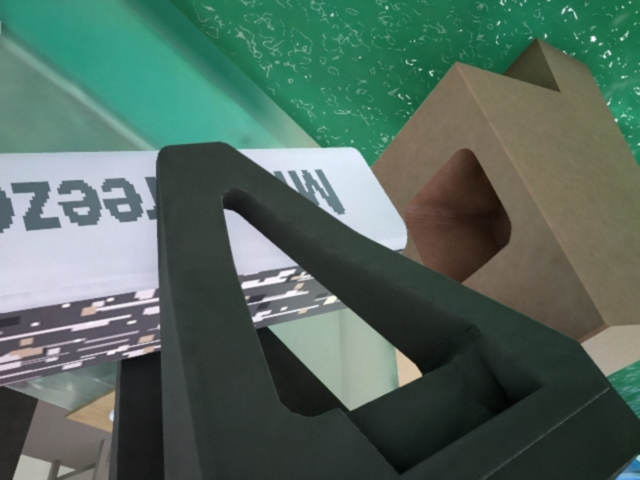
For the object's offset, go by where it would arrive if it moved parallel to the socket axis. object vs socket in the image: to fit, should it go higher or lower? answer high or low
high

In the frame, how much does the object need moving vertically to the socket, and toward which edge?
3.9 mm, toward the top edge

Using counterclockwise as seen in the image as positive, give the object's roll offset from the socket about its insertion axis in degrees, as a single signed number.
2.8

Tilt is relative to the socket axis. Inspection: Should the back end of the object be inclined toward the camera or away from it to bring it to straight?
The back end should be inclined 3.9° away from the camera.

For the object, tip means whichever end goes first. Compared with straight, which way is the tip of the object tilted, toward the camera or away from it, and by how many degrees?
Away from the camera, 3.9°

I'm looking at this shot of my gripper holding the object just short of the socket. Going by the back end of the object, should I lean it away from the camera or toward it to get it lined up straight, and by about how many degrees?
Away from the camera, 3.9°

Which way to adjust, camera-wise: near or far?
Far.

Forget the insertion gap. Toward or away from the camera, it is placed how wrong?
Too much toward the camera

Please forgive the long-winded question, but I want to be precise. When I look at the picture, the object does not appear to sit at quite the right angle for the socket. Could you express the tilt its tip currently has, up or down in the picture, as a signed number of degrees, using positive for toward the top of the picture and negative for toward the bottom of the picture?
+8.6°
